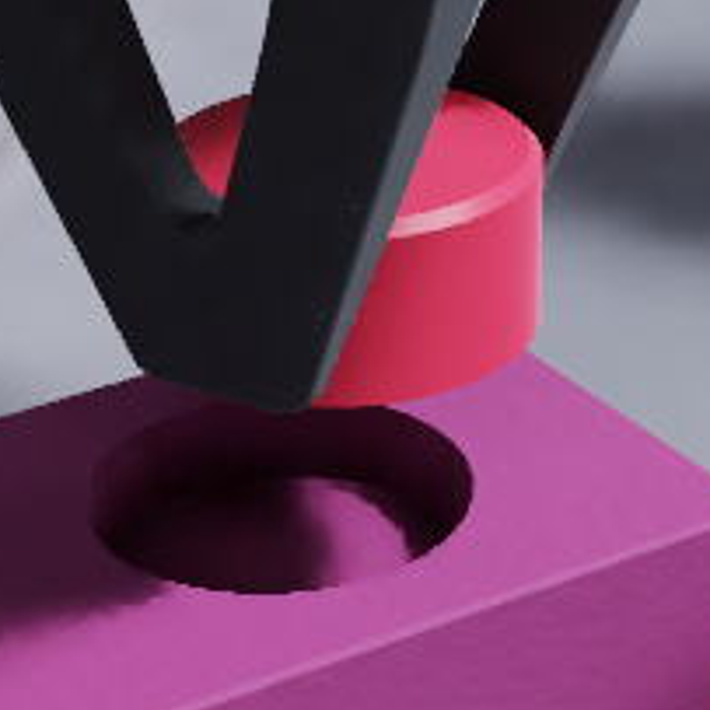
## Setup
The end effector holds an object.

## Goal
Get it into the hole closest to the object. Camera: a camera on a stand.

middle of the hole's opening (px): [277, 487]
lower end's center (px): [345, 316]
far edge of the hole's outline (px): [276, 394]
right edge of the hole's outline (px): [474, 478]
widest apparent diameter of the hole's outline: 390 px
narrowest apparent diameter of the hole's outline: 197 px
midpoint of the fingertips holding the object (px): [335, 306]
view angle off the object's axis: 64°
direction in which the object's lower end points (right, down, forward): [0.07, 0.84, 0.53]
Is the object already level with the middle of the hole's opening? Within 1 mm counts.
no
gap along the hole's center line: 16 mm
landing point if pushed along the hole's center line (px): [350, 491]
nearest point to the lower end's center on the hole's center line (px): [268, 313]
